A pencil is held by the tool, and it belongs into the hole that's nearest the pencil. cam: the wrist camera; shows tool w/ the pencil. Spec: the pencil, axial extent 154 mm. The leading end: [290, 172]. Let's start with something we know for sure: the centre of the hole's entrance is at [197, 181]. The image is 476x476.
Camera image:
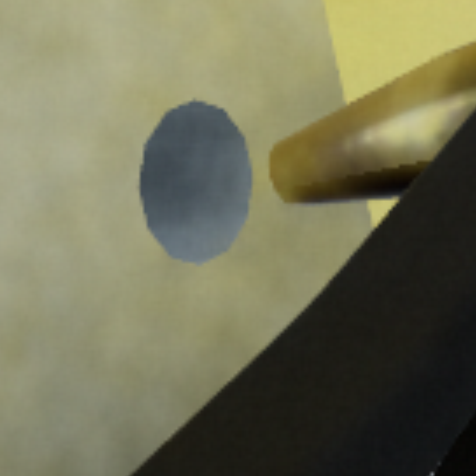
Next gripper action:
Tilt the pencil's tail end 9° down in the image and 4° closer to the camera, pivoting on its leading end. Move the pencil 3.9 mm farther from the camera. Then push it straight in.
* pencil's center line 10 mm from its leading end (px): [402, 138]
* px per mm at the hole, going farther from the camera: 9.0
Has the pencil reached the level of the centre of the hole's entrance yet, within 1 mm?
no
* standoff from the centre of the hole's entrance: 12.7 mm
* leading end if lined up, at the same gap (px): [324, 168]
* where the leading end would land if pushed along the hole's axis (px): [162, 185]
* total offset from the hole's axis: 3.9 mm
